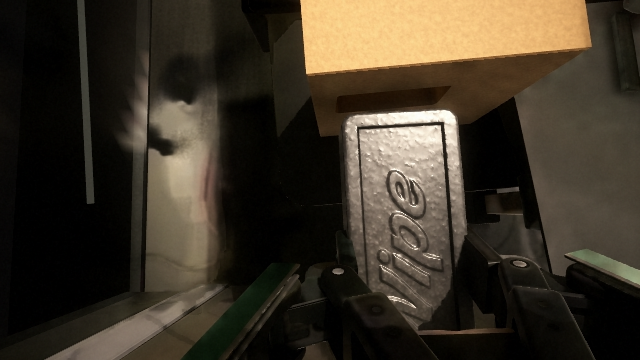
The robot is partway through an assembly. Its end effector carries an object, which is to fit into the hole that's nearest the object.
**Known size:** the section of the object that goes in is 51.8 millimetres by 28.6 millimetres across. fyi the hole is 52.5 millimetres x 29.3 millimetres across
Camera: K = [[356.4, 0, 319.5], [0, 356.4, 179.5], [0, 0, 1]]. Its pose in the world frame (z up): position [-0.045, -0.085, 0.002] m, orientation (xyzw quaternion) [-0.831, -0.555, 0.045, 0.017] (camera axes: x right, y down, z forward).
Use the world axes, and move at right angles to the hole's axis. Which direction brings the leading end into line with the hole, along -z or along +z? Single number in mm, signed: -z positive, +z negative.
4.0
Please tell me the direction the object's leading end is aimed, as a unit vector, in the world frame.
[-0.94, 0.33, -0.01]
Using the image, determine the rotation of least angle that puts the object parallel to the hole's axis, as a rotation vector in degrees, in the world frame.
[0, 1, 2]
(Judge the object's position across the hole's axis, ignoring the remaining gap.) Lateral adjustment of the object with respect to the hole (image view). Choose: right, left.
Left
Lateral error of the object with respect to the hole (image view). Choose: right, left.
Right
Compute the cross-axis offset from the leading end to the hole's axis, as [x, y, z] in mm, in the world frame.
[-0.1, -0.3, -4.0]
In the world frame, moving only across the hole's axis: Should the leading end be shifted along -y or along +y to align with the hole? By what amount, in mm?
0.3 mm -y
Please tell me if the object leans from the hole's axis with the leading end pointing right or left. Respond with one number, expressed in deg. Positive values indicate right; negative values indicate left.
1.5
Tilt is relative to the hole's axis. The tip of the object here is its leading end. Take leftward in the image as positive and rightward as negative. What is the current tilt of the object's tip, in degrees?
-1.5°
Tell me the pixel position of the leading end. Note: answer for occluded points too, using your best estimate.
(392, 116)
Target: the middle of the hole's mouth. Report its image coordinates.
(389, 100)
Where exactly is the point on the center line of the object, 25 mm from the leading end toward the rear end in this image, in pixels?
(396, 168)
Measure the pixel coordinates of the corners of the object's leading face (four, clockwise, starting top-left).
(345, 110), (451, 104), (433, 120), (343, 126)
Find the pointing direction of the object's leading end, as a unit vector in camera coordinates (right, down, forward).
[-0.05, -0.99, 0.10]
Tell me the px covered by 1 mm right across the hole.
2.1
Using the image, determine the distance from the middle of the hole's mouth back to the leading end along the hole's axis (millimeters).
8.8
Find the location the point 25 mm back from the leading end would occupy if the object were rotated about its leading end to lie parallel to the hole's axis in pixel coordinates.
(397, 168)
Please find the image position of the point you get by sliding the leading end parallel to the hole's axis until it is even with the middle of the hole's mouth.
(391, 98)
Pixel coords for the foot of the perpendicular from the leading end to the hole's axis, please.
(390, 118)
